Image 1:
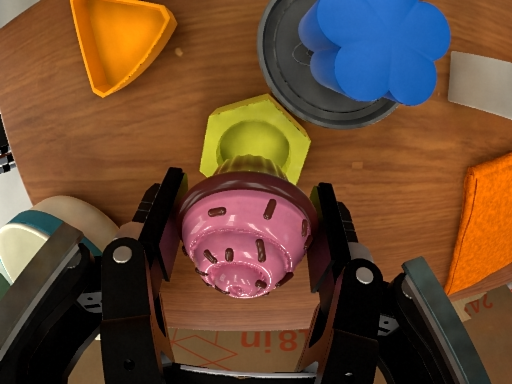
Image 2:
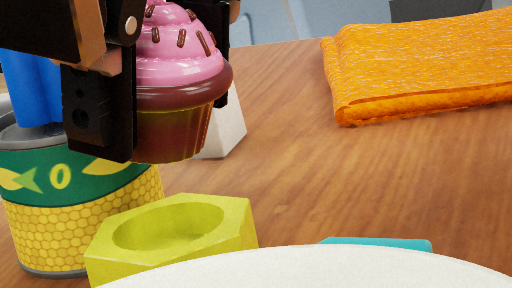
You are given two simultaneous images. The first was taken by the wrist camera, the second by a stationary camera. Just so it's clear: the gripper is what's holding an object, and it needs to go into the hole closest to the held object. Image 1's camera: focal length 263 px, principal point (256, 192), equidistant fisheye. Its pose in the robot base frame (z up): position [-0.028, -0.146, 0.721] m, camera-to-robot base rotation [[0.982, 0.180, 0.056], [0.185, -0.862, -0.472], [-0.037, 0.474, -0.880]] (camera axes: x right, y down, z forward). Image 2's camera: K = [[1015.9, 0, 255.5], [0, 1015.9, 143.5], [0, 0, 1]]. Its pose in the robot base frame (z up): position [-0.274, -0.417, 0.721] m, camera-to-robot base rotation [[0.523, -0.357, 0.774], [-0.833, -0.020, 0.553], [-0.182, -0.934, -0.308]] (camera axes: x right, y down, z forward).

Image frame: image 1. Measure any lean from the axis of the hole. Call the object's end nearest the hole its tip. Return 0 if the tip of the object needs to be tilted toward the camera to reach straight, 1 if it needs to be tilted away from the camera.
1
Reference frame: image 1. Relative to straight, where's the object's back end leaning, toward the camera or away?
It's leaning away from the camera.
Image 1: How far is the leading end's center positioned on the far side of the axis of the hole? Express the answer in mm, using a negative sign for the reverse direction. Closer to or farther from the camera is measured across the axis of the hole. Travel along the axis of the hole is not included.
2.2
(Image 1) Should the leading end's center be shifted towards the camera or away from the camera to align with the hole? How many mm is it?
2.2 mm towards
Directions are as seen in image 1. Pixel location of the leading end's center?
(249, 185)
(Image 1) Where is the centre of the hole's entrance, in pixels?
(253, 156)
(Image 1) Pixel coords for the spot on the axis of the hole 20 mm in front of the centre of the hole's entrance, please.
(251, 171)
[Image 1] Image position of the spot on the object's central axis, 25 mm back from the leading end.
(246, 229)
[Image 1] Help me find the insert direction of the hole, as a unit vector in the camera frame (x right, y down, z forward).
[0.04, -0.47, 0.88]
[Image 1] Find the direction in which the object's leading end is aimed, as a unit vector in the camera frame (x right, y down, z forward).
[0.03, -0.66, 0.75]
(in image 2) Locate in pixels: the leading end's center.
(155, 146)
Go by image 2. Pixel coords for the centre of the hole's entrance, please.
(168, 225)
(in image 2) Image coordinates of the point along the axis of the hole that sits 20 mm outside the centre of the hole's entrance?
(156, 172)
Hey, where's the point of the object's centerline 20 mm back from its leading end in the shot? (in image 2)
(154, 90)
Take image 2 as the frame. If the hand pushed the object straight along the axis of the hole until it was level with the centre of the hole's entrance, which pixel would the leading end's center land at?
(173, 225)
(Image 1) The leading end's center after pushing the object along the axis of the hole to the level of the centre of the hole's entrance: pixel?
(253, 160)
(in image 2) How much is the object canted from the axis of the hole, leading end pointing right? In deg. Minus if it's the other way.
-11
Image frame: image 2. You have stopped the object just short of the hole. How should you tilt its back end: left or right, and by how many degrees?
Left, 11°
